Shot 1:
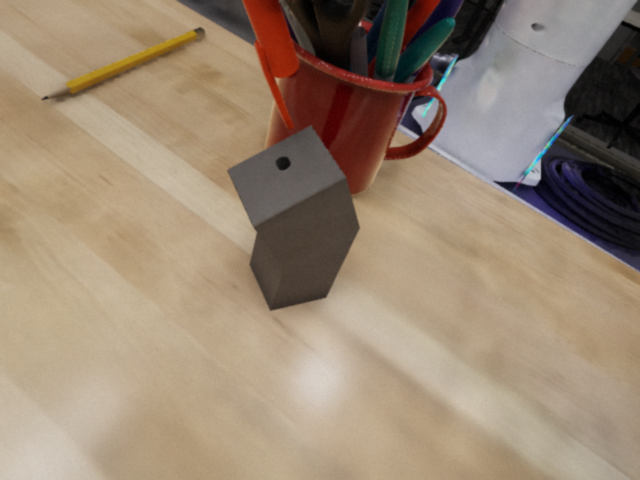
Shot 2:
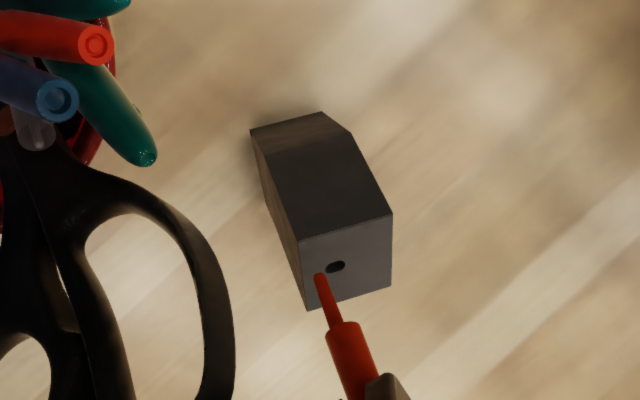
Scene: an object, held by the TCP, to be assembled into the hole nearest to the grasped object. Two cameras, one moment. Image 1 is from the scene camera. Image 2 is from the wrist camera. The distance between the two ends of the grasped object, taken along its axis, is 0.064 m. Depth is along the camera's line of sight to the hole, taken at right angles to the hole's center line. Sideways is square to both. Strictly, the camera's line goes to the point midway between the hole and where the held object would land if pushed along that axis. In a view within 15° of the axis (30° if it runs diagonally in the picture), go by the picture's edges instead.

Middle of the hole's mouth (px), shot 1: (283, 163)
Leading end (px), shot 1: (290, 128)
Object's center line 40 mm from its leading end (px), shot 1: (248, 23)
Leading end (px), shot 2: (317, 274)
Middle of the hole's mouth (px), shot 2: (335, 266)
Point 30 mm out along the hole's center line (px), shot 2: (370, 351)
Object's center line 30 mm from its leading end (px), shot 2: (352, 366)
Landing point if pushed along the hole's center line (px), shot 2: (310, 256)
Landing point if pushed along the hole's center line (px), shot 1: (295, 140)
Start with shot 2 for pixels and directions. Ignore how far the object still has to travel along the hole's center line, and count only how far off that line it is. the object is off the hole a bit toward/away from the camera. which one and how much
toward, 9.3 mm
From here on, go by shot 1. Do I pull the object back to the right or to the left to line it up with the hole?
left
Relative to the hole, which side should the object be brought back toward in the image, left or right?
Left
